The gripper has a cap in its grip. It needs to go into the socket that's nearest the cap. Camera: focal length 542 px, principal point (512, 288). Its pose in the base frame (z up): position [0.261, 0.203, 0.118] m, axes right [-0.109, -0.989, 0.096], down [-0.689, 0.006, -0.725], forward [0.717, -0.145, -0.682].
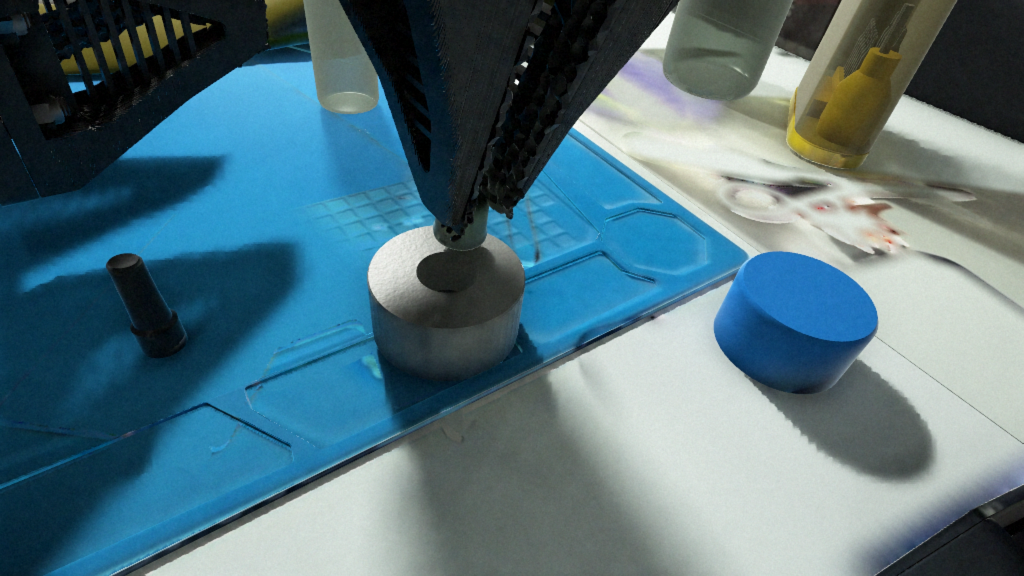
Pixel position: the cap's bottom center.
(460, 232)
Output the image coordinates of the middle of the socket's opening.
(447, 271)
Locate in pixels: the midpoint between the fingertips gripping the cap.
(467, 211)
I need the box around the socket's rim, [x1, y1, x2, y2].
[416, 251, 478, 292]
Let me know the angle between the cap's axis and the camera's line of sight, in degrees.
48.4
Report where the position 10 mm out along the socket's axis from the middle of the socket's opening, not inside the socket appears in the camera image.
(448, 241)
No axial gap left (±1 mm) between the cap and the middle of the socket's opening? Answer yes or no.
no
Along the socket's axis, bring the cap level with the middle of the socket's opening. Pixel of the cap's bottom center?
(459, 245)
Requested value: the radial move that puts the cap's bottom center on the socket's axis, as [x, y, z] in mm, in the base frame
[-11.1, 3.6, 0.0]
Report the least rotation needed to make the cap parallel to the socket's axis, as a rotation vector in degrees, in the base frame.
[-2, 4, 0]
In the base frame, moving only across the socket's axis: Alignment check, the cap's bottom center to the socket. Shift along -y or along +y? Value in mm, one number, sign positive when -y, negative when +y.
-3.6
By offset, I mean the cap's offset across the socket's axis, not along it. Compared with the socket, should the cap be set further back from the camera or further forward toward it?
Further forward
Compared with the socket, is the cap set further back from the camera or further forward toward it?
Further back
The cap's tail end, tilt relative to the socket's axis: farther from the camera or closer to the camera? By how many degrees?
4.1° closer
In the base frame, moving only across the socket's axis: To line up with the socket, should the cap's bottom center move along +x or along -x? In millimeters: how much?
11.1 mm -x
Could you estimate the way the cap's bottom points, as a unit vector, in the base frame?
[0.07, 0.04, -1.00]
